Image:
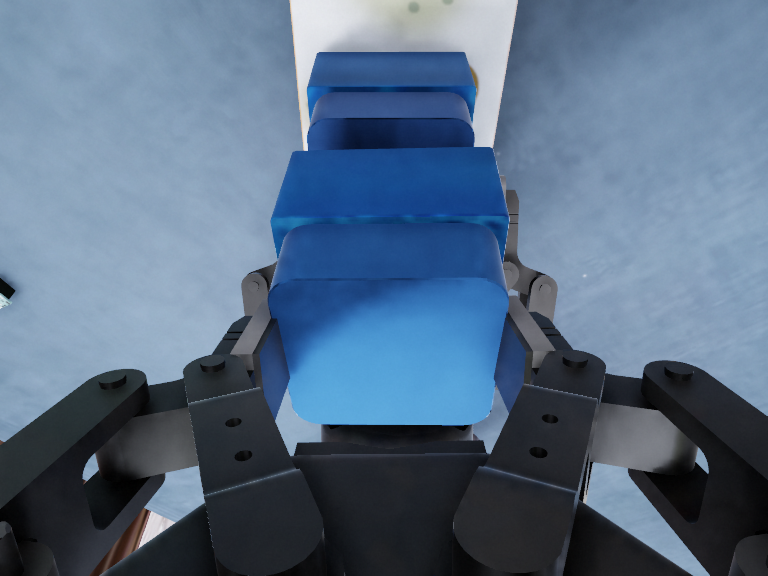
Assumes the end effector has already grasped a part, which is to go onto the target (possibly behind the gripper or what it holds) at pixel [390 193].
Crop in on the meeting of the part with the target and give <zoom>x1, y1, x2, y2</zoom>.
<zoom>160, 50, 540, 430</zoom>
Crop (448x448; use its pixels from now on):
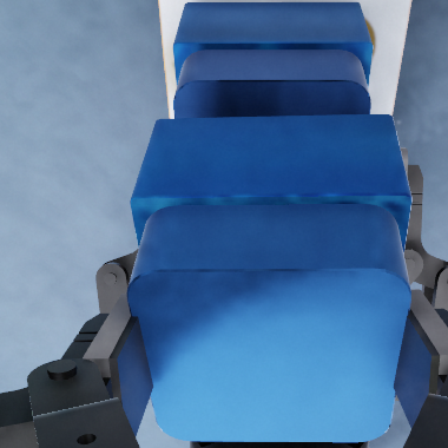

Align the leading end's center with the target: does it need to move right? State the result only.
No

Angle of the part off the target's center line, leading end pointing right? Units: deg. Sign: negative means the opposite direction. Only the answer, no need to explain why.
1

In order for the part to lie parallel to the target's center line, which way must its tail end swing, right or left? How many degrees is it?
Right, 1°

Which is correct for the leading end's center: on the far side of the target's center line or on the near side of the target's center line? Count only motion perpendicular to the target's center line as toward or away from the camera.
Far side

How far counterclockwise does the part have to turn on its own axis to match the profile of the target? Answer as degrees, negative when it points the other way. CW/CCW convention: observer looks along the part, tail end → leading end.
-1
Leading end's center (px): (275, 214)
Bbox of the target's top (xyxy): [169, 79, 375, 242]
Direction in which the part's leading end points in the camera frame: [0.03, -0.67, 0.74]
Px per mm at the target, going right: 3.1
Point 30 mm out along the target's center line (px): (271, 224)
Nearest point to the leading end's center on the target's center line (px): (271, 205)
